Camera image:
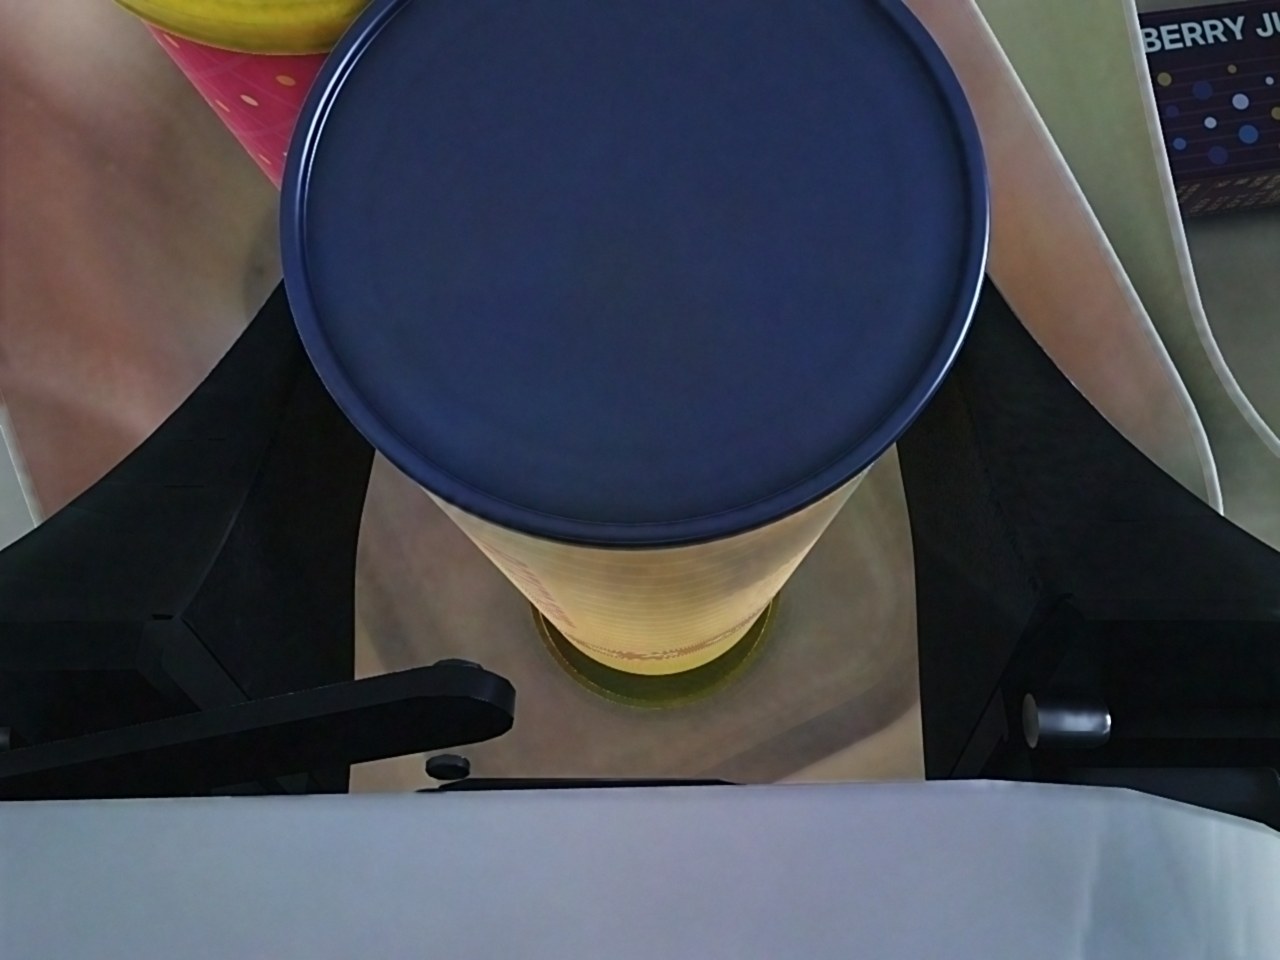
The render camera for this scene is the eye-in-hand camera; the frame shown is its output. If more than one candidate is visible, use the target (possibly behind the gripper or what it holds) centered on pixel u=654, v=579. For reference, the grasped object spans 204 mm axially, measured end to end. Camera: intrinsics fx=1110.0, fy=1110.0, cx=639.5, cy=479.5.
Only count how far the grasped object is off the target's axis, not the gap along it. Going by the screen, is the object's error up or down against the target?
The error is up on the screen.

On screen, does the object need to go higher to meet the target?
No

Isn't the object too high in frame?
Yes

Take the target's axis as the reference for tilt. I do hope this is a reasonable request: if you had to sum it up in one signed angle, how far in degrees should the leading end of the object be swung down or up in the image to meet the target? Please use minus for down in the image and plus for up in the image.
+3°
